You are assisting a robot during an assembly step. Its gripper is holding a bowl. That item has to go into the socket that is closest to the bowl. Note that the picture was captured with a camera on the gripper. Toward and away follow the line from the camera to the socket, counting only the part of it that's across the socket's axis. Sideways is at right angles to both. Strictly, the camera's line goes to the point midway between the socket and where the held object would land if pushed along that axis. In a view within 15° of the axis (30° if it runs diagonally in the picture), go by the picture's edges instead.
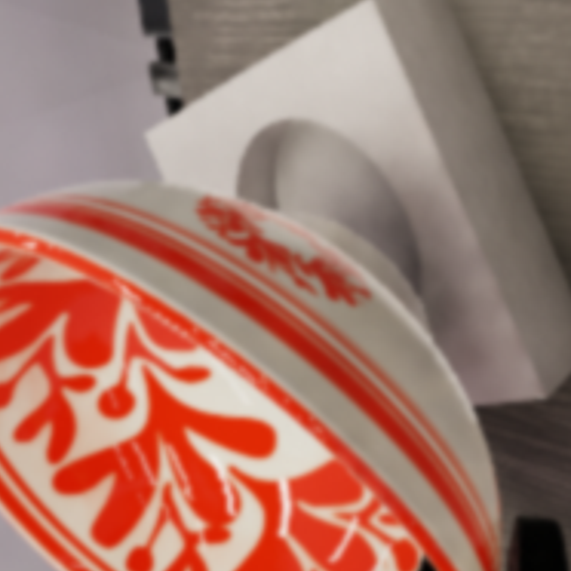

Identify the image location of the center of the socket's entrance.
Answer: (321, 238)
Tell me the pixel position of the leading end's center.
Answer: (324, 309)
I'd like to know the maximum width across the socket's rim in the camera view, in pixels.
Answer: 250 px
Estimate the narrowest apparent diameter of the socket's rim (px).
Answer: 158 px
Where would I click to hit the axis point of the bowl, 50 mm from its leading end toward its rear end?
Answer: (185, 487)
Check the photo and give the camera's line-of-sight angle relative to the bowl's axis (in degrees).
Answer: 51°
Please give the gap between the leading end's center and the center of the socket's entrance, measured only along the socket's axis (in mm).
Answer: 11.3 mm
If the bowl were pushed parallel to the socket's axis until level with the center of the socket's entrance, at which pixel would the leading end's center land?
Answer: (360, 286)
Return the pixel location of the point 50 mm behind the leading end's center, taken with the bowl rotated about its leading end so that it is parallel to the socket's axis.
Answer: (131, 435)
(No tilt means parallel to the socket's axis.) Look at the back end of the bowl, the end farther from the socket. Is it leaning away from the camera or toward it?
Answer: Toward it
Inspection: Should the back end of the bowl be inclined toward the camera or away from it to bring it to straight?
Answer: The back end should be inclined 4° away from the camera.
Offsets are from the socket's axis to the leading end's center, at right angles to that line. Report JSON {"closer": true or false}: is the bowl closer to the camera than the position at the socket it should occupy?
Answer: {"closer": true}
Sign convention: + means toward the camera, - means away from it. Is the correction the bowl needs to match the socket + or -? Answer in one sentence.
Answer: The correction is -.
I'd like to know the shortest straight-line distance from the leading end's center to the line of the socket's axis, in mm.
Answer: 13.2 mm
